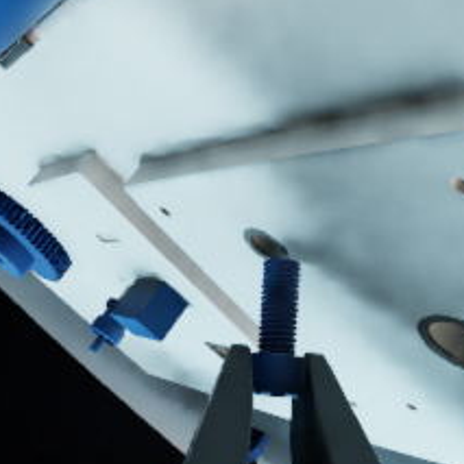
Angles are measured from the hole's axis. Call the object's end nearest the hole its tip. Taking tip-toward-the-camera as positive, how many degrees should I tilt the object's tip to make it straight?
-6 degrees
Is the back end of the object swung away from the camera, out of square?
Yes
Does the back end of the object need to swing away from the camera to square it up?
No
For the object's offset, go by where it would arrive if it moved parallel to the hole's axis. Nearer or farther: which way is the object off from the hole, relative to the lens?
Nearer
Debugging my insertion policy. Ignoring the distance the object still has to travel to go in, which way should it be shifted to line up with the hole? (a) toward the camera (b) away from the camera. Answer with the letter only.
b
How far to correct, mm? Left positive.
4.9 mm
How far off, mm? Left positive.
-4.9 mm
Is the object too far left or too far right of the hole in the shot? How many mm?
Right, 4.9 mm
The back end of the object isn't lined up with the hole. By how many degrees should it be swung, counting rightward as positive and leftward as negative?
-29°
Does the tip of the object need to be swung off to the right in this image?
Yes.
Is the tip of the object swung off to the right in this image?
No.
